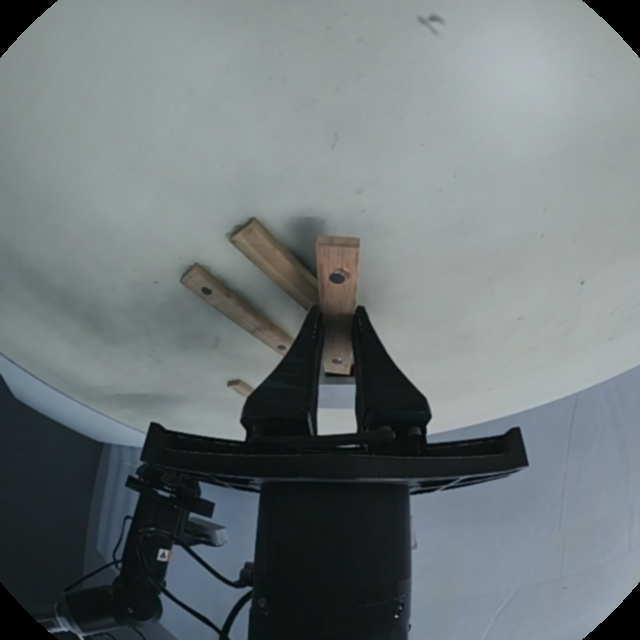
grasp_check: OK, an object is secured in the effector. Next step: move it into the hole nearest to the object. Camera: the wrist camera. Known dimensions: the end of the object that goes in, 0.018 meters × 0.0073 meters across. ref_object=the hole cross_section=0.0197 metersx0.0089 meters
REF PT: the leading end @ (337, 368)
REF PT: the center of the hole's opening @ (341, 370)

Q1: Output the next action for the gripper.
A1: Twist the object 7° anticlockwise, as seen from its back end. Shift the object 3.2 mm to the right and 2.2 mm further from the camera. Then push it straight in.

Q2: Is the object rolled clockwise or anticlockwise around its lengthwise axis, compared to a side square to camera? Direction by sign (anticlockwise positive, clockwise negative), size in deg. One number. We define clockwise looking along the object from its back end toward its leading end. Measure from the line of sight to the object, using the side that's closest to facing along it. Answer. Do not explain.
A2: -7

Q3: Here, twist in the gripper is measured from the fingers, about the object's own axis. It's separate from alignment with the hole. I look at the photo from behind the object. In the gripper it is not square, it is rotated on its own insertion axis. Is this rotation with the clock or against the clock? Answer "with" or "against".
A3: with

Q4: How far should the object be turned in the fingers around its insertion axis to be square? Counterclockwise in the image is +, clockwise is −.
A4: 7°

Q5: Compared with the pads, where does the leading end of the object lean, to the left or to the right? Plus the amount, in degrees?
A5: right, 1°

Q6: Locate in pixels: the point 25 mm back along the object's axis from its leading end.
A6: (337, 350)

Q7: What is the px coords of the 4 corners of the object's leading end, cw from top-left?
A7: (325, 363), (350, 365), (349, 374), (324, 371)

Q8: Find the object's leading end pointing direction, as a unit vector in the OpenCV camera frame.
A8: [0.05, 0.61, 0.79]

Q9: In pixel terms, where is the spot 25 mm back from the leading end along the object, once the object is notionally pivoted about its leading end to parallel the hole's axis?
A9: (337, 350)

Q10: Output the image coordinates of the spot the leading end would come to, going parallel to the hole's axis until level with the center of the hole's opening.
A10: (337, 373)

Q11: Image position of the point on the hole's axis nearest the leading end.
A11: (342, 366)
